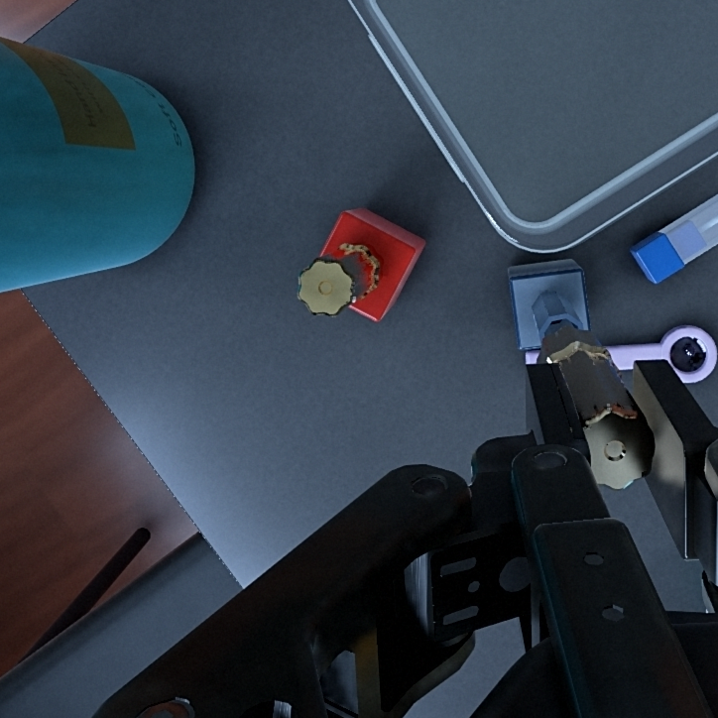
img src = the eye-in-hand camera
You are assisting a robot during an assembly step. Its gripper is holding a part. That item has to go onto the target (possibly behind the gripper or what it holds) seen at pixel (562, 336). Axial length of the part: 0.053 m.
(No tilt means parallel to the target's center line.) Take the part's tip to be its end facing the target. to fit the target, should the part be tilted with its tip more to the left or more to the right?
right
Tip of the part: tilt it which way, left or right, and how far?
4° to the right
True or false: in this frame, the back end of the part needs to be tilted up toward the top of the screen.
True
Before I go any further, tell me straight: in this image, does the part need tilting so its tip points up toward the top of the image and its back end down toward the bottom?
No
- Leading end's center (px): (570, 358)
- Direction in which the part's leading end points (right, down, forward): [-0.01, -0.15, 0.99]
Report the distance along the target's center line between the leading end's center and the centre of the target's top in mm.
Can't tell exactly when looking along the axis: about 15 to 40 mm. A look from the side would settle it.
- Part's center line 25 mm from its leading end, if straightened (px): (580, 382)
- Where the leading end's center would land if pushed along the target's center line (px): (560, 336)
